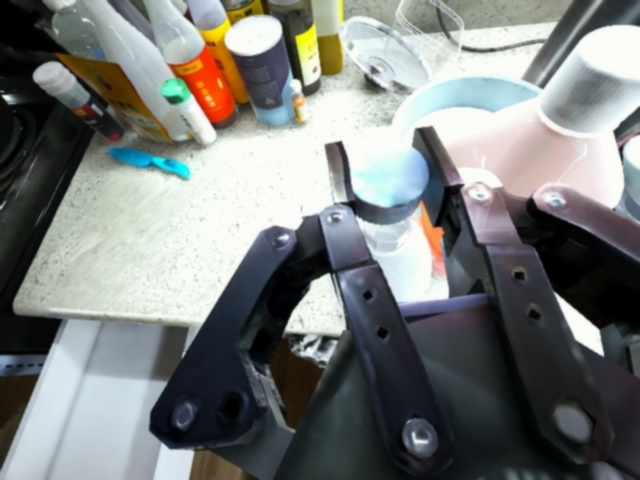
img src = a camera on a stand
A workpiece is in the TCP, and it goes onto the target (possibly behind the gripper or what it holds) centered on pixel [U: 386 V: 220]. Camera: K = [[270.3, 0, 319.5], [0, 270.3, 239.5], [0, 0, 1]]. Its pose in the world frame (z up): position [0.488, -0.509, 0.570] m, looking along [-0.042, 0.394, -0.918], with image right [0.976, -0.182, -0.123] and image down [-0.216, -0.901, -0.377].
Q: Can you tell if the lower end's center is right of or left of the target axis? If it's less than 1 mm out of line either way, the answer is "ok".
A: Left
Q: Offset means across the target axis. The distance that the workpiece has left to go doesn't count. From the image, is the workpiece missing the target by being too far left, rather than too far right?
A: Yes
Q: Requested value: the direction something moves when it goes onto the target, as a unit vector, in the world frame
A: [0.00, 0.00, -1.00]
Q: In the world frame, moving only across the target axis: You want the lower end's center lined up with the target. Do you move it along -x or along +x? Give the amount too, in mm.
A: +x, 4.5 mm
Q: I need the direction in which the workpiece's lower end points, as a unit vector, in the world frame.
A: [-0.01, -0.01, -1.00]
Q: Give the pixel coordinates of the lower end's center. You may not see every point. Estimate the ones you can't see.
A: (382, 191)
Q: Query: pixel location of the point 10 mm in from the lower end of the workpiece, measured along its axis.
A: (384, 177)
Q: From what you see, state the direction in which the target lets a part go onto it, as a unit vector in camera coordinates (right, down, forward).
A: [0.12, 0.38, 0.92]
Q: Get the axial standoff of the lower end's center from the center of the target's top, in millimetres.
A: 28.4 mm
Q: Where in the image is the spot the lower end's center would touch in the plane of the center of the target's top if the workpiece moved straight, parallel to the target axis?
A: (377, 221)
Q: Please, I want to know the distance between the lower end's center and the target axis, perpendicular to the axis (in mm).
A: 4.6 mm
